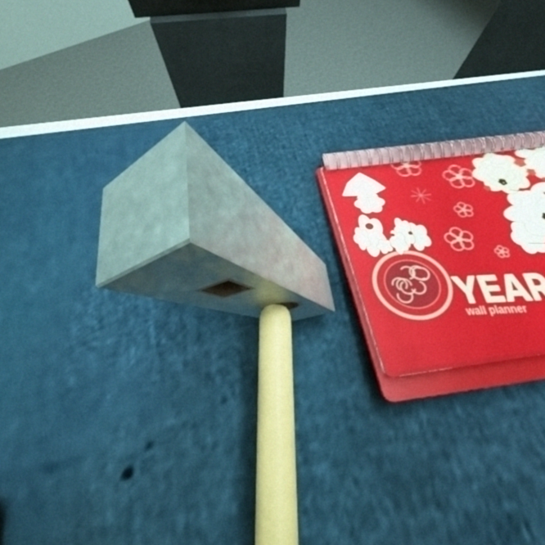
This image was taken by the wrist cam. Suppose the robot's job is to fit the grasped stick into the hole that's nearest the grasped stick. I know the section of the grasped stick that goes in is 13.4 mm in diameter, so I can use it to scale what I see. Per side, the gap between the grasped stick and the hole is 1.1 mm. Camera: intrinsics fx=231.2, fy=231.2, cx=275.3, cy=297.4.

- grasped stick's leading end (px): [275, 305]
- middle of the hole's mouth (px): [282, 307]
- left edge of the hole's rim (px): [265, 309]
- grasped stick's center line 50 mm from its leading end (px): [276, 434]
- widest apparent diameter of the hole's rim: 34 px
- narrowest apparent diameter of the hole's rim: 8 px
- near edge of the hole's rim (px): [282, 302]
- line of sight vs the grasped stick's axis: 76.4°
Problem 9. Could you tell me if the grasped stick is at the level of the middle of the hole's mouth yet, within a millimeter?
yes
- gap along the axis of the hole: 0 mm
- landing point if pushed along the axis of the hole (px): [275, 305]
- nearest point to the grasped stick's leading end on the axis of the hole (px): [282, 307]
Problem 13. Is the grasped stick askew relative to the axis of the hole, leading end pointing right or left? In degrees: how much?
right, 7.4°
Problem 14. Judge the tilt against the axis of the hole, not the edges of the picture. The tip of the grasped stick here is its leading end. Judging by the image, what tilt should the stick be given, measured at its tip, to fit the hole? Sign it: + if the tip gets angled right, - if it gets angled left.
-7.4°
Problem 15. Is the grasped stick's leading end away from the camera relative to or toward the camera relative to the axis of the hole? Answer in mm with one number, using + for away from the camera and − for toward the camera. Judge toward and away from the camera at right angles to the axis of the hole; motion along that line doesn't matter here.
-6
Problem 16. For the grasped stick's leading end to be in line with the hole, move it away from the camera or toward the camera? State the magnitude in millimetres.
away, 6 mm
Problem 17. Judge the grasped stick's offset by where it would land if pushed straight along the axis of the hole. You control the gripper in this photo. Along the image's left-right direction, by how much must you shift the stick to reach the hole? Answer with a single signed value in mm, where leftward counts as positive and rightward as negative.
-3 mm
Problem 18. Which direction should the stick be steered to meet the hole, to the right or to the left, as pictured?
It should be steered to the right.
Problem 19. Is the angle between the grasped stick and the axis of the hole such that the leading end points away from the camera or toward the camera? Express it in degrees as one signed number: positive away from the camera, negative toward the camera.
-0.1
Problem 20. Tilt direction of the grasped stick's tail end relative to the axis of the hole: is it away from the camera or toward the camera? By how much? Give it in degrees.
away, 0.1°
